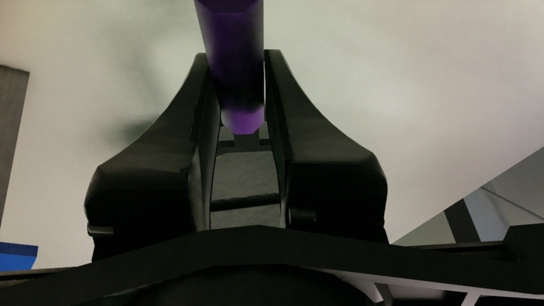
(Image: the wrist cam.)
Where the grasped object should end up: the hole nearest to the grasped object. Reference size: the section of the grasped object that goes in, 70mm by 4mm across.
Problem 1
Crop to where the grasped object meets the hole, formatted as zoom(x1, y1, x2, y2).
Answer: zoom(90, 0, 380, 290)
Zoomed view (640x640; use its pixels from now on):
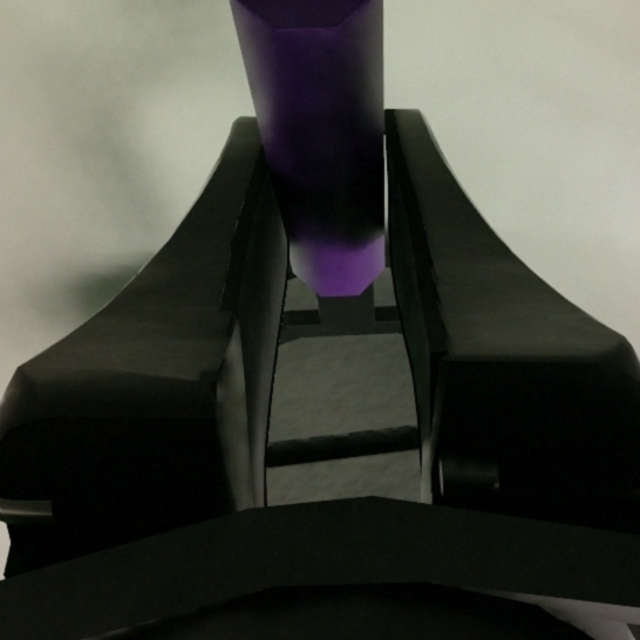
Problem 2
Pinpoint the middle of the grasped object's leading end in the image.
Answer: (356, 395)
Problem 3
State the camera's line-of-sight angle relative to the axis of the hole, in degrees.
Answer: 17°
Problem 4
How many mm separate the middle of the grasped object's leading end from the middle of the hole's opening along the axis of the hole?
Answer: 5.4 mm
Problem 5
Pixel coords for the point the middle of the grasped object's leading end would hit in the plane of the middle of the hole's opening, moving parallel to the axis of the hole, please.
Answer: (356, 401)
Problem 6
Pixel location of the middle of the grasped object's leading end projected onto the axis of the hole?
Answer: (362, 437)
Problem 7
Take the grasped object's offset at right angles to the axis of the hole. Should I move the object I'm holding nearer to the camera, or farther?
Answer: I should move it nearer.
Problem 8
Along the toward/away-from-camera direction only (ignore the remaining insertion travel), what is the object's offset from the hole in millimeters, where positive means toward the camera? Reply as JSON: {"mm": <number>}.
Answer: {"mm": -12.9}
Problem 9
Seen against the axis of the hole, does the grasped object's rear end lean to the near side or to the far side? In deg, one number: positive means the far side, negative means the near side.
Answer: -5
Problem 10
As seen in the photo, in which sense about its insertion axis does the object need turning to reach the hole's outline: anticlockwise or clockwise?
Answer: anticlockwise
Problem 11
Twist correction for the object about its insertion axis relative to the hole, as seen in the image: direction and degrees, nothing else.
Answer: counterclockwise 5°
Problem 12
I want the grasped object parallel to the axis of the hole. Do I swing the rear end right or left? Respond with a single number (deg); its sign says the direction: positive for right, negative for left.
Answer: +1
